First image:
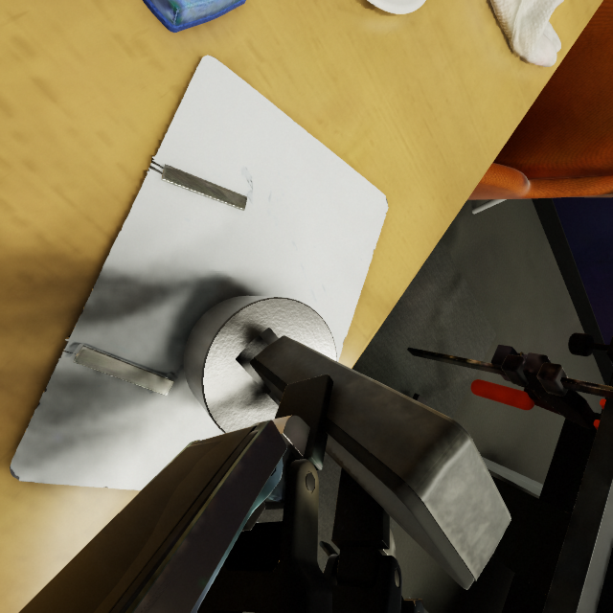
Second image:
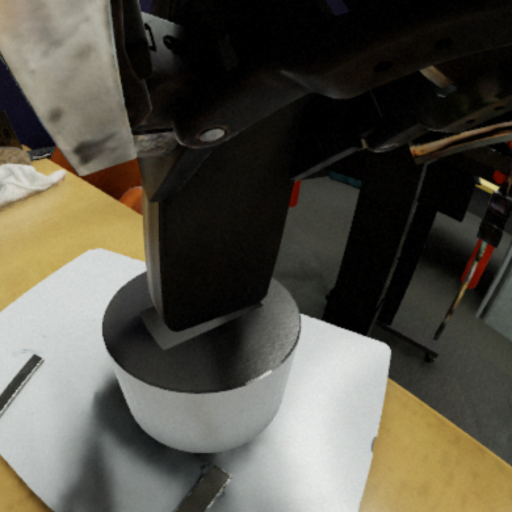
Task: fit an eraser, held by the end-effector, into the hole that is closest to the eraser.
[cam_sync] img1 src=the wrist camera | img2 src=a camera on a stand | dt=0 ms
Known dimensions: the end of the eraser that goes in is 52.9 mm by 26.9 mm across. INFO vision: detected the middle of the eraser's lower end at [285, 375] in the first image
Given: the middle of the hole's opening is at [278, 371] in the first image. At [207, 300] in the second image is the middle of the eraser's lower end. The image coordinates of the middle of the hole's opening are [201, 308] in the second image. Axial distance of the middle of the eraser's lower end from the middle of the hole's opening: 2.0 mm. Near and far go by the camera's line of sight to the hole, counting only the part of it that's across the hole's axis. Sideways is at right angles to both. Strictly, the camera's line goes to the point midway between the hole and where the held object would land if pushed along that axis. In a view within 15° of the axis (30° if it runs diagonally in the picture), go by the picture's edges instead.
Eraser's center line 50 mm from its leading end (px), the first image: [325, 405]
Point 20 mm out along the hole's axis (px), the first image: [293, 379]
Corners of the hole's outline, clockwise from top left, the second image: [136, 313], [230, 277], [264, 304], [162, 351]
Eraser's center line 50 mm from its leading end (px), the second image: [215, 203]
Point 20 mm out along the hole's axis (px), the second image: [200, 273]
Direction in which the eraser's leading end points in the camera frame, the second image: [-0.14, 0.71, 0.69]
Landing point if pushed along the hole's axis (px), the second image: [207, 303]
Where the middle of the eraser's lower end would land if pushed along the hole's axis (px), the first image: [283, 374]

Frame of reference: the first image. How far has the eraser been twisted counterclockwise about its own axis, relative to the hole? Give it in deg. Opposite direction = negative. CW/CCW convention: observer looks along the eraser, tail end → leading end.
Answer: -4

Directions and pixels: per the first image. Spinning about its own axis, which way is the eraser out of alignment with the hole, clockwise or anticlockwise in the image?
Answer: It's out clockwise.

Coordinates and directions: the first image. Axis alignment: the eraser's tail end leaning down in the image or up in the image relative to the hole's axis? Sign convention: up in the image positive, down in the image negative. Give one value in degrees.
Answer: -5

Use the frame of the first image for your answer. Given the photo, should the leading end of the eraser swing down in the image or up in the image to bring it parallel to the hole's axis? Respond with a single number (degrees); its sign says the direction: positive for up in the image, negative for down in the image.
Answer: -5

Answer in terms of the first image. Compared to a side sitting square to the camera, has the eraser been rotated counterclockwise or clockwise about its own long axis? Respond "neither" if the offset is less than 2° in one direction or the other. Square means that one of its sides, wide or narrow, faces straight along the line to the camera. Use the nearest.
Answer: Clockwise

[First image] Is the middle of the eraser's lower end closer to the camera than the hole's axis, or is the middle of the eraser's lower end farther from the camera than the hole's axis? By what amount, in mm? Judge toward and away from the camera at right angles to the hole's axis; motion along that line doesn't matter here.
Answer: Farther, 5 mm

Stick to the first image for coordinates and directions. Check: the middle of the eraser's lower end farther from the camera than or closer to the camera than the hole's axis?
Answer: Farther

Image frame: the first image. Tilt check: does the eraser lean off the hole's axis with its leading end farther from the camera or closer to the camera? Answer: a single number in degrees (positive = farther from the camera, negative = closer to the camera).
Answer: 1

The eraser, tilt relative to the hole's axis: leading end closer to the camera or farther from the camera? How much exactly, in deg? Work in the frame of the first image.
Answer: Farther, 1°

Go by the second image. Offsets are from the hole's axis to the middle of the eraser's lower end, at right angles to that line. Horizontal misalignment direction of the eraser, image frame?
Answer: right
